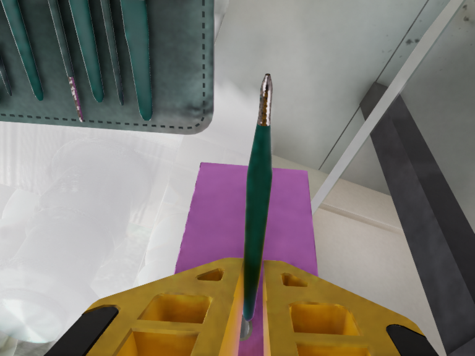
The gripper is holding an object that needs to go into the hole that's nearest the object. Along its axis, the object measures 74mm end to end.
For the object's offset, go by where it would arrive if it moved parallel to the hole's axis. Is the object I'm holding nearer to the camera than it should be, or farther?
It's nearer than it should be.
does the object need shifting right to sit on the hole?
no
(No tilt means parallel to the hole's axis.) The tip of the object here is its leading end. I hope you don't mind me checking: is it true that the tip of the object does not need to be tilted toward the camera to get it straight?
No
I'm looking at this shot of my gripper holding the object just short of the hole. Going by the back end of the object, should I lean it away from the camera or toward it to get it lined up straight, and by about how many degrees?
Away from the camera, 1.5°
